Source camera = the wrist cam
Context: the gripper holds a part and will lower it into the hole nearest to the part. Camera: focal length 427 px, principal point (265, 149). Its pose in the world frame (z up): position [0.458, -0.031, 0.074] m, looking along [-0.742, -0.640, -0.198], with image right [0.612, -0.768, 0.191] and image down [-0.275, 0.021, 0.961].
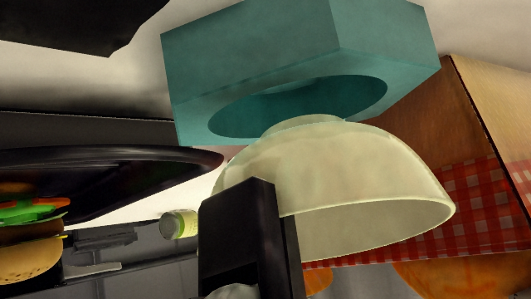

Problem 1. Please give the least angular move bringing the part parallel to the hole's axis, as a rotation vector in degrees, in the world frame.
[10, -8, 0]
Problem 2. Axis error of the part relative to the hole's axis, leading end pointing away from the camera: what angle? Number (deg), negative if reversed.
13
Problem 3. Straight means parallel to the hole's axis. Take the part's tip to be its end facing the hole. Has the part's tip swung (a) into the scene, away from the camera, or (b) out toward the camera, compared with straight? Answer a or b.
a
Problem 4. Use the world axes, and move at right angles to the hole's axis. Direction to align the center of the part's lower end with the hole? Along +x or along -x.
-x
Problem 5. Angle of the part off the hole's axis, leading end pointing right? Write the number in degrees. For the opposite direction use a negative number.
1
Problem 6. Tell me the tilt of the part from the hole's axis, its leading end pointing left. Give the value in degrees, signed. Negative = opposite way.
-1
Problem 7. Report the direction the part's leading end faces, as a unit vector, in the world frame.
[-0.14, -0.17, -0.98]
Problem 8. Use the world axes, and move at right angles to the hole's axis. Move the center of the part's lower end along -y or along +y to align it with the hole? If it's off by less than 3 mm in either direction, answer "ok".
-y
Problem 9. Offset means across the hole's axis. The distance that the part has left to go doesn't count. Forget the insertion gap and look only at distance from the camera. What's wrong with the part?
Too close to the camera.
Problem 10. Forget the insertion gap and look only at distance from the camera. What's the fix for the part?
Move it away from the camera.
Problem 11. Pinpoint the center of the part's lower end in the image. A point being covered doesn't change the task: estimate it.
(303, 136)
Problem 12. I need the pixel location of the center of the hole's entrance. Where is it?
(297, 111)
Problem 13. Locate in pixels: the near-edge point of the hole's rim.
(290, 82)
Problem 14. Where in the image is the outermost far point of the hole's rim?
(301, 131)
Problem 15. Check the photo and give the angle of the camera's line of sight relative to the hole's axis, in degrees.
75°
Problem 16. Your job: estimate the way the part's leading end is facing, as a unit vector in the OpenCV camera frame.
[-0.15, -0.90, 0.40]
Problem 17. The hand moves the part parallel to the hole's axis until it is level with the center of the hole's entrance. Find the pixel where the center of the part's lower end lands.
(294, 95)
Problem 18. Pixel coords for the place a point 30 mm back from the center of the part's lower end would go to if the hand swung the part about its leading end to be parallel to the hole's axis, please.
(321, 219)
